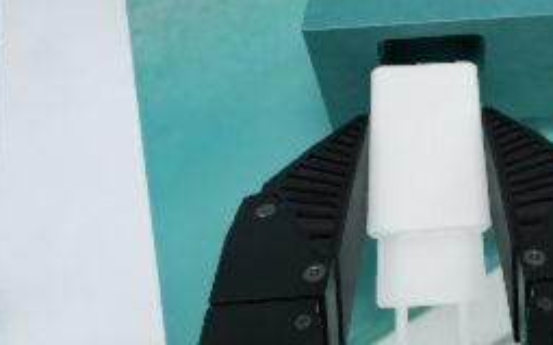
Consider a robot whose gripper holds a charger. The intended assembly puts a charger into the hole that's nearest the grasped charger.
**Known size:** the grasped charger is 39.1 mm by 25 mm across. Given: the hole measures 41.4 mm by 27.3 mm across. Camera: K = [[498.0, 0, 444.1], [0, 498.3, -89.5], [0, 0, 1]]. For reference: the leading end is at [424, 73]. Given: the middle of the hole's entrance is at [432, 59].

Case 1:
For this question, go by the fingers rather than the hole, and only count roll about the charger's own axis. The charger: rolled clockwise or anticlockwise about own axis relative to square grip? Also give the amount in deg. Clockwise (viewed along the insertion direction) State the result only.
Clockwise, 0.4°

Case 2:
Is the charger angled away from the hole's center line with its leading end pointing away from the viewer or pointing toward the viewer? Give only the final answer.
Toward

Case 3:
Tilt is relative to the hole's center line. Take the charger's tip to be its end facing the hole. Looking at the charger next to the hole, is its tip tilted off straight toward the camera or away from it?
Its tip is tilted off toward the camera.

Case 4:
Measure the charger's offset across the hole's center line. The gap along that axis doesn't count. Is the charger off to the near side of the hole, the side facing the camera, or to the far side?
far

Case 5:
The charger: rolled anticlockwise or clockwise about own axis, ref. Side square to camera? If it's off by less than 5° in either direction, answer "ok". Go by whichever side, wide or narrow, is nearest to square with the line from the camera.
ok

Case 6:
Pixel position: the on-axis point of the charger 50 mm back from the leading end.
[429, 225]

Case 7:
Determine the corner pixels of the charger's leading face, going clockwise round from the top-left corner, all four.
[370, 65], [476, 60], [473, 80], [377, 85]

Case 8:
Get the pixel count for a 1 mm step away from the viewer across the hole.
1.6

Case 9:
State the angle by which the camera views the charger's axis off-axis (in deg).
72.5°

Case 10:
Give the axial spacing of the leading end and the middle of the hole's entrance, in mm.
4.3 mm

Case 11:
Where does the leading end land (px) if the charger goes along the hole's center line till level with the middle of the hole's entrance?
[424, 64]

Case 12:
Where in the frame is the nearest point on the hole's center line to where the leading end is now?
[432, 68]
